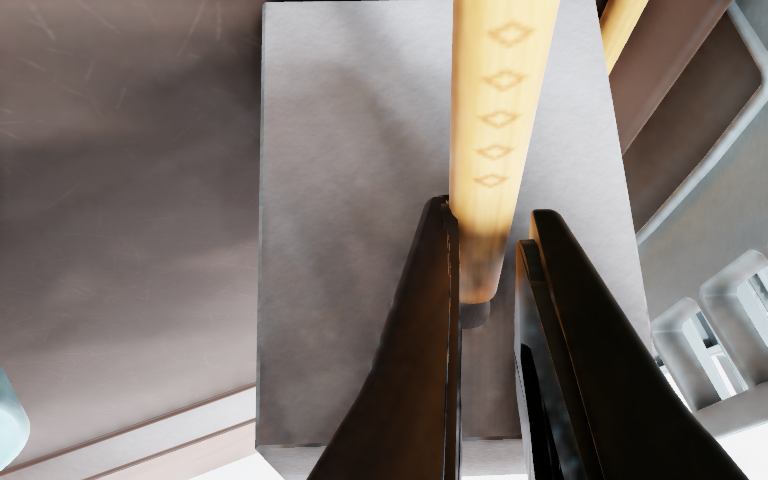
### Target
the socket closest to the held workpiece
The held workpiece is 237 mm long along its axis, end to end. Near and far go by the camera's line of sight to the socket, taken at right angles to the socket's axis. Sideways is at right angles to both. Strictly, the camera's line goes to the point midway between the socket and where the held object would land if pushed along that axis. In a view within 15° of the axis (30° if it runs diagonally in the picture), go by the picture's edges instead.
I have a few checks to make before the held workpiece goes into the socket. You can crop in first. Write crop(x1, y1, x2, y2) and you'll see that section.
crop(370, 210, 530, 370)
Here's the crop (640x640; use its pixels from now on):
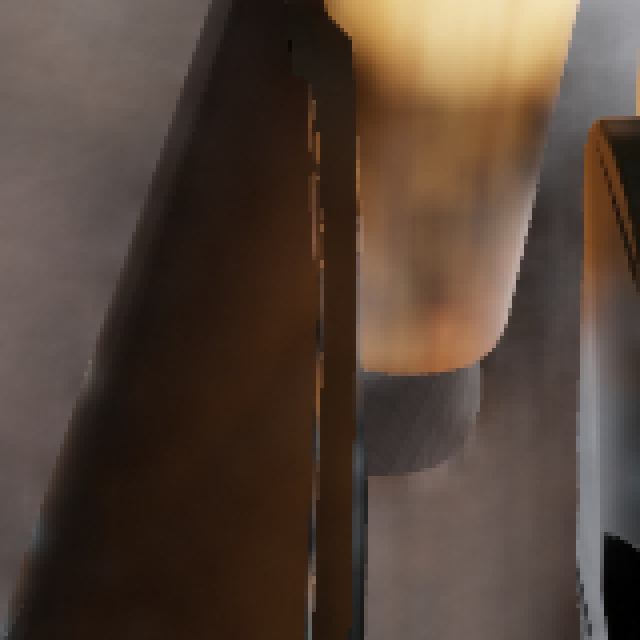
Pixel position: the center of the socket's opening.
(370, 368)
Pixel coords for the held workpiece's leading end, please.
(408, 293)
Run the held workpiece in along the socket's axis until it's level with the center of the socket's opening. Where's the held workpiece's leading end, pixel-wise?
(398, 316)
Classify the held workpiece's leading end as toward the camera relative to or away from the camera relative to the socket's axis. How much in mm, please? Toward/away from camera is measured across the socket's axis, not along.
2.3 mm away
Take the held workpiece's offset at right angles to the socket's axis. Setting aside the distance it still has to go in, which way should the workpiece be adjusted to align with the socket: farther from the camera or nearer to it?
Nearer
